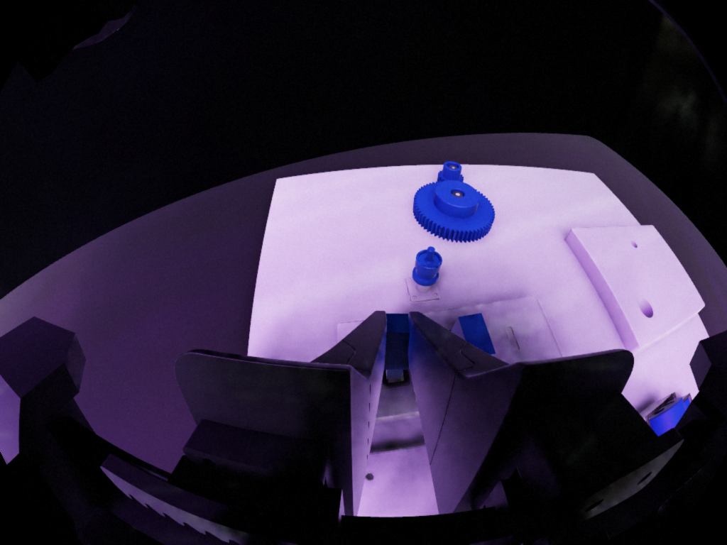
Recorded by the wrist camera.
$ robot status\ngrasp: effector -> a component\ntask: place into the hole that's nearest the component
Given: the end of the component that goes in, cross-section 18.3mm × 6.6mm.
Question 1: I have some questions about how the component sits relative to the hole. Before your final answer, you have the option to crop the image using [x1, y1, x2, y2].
[330, 300, 430, 400]
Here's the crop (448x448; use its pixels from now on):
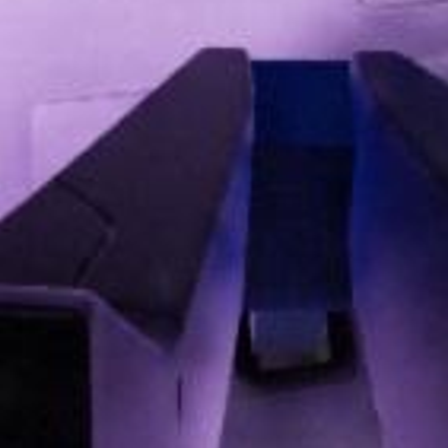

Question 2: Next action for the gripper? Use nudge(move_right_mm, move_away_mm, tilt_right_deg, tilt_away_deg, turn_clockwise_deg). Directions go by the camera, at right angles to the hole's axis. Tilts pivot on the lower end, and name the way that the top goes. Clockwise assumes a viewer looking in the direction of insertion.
nudge(0.0, 2.0, 1, -14, -8)

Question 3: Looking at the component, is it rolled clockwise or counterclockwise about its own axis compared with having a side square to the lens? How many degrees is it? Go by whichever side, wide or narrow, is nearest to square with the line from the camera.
counterclockwise, 8°
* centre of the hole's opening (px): [281, 278]
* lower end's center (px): [282, 275]
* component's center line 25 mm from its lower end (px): [303, 109]
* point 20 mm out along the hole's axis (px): [294, 202]
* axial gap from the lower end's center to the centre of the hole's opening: 6.3 mm
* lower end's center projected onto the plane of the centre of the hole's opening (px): [278, 296]
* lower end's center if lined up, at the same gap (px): [285, 257]
